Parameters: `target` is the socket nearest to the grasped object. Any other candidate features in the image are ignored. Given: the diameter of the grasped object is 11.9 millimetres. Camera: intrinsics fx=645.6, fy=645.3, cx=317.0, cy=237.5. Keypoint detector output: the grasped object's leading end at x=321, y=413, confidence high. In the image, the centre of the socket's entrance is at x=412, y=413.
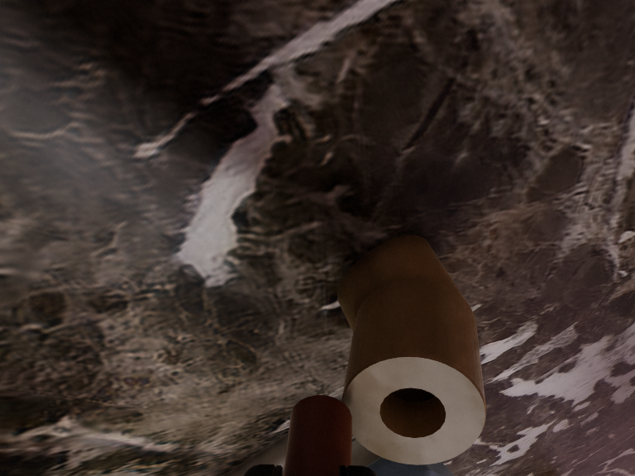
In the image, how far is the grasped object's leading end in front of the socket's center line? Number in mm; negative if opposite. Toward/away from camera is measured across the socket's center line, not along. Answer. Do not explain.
-1.0
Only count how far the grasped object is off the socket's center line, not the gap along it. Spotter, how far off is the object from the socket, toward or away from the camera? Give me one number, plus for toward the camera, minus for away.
-1.0 mm
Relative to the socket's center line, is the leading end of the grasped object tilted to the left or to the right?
left
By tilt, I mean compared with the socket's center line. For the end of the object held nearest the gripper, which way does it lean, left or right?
right
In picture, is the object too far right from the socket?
No
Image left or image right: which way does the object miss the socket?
Image left
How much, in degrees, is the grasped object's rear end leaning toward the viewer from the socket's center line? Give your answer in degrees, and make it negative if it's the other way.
-0.5
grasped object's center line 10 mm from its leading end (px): x=319, y=453
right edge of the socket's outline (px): x=445, y=418
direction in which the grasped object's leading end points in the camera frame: [0.05, -0.48, 0.88]
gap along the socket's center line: 2.7 mm
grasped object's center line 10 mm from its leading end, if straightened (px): x=313, y=452
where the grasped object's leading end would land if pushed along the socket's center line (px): x=323, y=404
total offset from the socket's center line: 17.7 mm
